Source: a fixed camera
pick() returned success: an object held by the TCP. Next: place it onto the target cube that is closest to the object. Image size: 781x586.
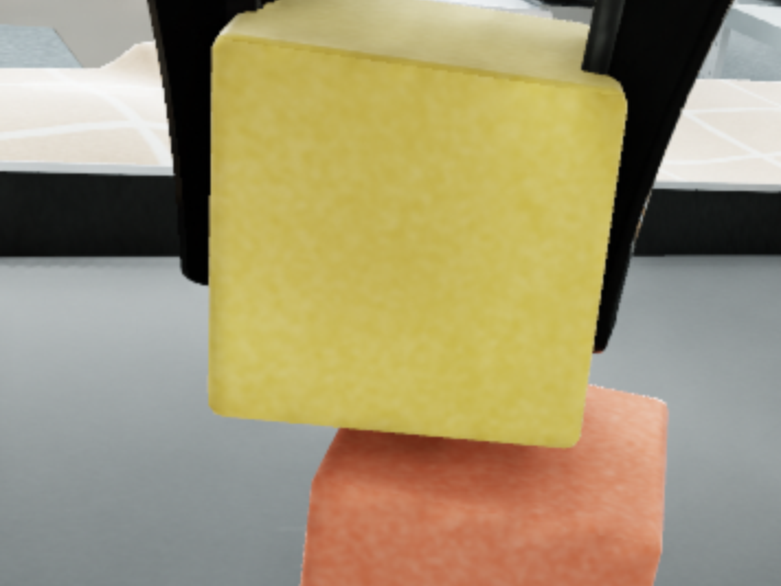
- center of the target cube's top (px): (509, 430)
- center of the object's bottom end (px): (405, 367)
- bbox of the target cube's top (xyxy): [308, 337, 670, 541]
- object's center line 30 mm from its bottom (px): (428, 76)
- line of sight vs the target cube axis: 63°
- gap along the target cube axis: 0.51 cm
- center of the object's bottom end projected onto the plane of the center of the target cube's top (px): (399, 411)
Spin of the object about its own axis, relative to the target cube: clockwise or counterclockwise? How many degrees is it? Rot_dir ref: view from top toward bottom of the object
counterclockwise, 8°
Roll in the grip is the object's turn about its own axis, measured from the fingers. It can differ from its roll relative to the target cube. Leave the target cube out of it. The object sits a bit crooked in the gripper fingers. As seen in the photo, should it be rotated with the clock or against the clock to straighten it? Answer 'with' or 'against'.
with
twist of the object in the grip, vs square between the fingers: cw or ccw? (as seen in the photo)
ccw
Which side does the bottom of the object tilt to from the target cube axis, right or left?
right
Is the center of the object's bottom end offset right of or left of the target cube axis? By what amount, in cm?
left, 1.17 cm
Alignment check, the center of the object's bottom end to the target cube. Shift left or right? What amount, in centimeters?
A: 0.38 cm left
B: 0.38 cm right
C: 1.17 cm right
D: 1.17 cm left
C
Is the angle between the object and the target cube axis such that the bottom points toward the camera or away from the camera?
toward
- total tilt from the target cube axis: 3°
